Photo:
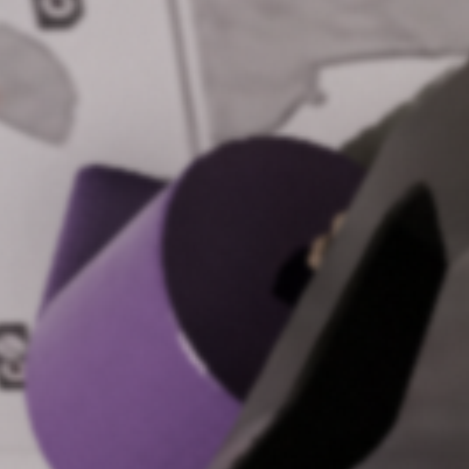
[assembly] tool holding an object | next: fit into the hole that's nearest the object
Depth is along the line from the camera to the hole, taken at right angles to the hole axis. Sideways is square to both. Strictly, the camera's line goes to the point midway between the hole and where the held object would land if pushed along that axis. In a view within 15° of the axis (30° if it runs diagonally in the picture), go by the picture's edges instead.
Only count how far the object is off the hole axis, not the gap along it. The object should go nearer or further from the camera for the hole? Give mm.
Further, 3 mm.
